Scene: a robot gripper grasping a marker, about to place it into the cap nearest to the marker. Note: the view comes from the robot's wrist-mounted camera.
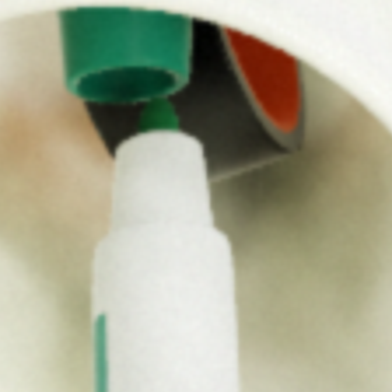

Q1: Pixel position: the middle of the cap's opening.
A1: (126, 84)
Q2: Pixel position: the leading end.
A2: (157, 102)
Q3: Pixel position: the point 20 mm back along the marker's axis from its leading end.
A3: (161, 242)
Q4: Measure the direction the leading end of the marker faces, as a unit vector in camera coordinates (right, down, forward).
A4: [0.02, -0.96, 0.27]
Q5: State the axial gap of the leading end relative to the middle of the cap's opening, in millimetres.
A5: 3.6
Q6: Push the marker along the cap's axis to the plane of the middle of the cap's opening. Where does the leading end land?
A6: (157, 75)
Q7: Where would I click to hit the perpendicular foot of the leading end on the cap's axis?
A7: (126, 110)
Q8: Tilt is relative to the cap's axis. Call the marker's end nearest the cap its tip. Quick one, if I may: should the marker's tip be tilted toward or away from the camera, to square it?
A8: Toward
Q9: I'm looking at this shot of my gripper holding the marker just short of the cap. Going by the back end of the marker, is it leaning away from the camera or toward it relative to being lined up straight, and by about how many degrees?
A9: Toward the camera, 12°
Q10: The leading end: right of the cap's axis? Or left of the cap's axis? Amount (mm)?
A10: 4.1 mm right
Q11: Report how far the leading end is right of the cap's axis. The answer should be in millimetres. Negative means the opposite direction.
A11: 4.1
